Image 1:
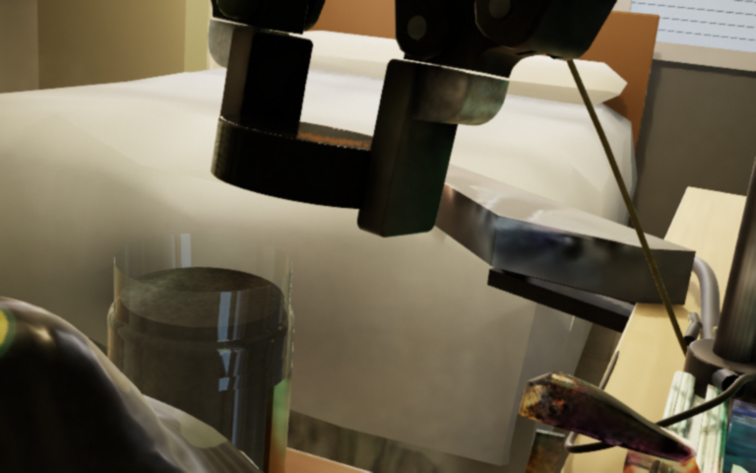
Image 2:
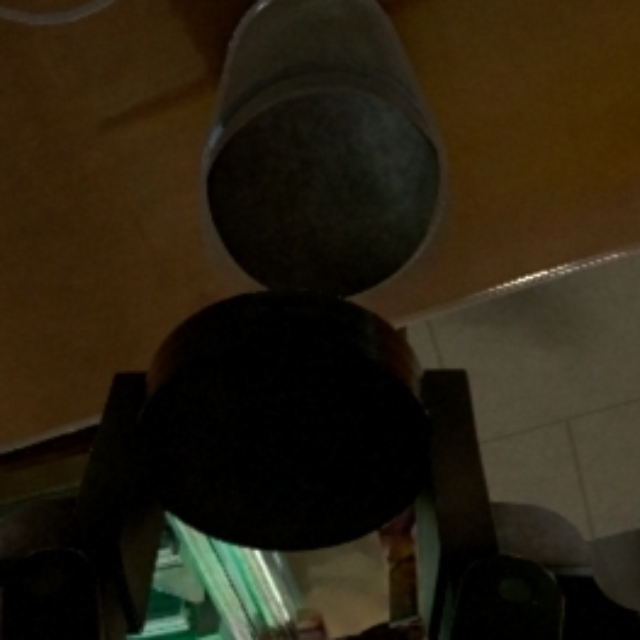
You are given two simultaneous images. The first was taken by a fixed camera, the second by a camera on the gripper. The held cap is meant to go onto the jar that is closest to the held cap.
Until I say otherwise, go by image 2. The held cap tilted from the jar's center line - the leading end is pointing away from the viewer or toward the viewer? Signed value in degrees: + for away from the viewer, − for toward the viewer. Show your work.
If it were straight, the held cap would be seen about 35° from end-on
It's seen about 42° from end-on
Its tail end leans 42 - 35 = 7° away from the viewer, so its leading end points toward the viewer
Answer: -7

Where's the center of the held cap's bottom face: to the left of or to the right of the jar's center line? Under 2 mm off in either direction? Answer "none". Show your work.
Leading end at (284, 404), jar at (323, 201)
Gap along the axis ≈ 23.9 mm
Pushed straight on, it lands at (284, 329)
Its miss has a component of 41.2 px to the left
Scale that way ≈ 5.8 px/mm
Offset = 41.2 / 5.8 = 7.1 mm
Answer: left

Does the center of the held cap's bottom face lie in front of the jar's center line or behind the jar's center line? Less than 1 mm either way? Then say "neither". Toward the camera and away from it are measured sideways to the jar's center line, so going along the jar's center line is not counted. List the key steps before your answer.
Image 2: leading end at (284, 404), jar at (323, 201)
Image 1: leading end at (305, 186), jar at (203, 294)
Let g be the gap along the axis, d the offset away from image 2's camera, and s the offset to the right in image 2
s ≈ -7.1 mm
In image 2 it looks 30.4 mm out along the axis: 0.37 g + 0.93 d + 0.06 s = 30.4
In image 1 it looks 25.9 mm out along the axis: 0.93 g + 0.24 d + 0.28 s = 25.9
Solving: g = 23.9 mm, d = 23.6 mm
Answer: behind

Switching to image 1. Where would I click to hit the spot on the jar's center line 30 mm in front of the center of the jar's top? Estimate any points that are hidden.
(208, 166)

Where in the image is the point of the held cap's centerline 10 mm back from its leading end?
(312, 144)

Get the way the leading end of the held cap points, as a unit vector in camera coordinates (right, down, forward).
[-0.18, 0.96, 0.20]

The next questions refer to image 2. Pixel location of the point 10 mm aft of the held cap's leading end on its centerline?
(283, 448)

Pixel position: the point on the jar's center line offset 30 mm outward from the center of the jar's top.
(329, 285)

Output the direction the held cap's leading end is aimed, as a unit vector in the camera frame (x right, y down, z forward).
[0.05, -0.70, 0.71]

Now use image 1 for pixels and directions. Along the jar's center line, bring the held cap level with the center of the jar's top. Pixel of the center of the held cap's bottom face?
(298, 281)
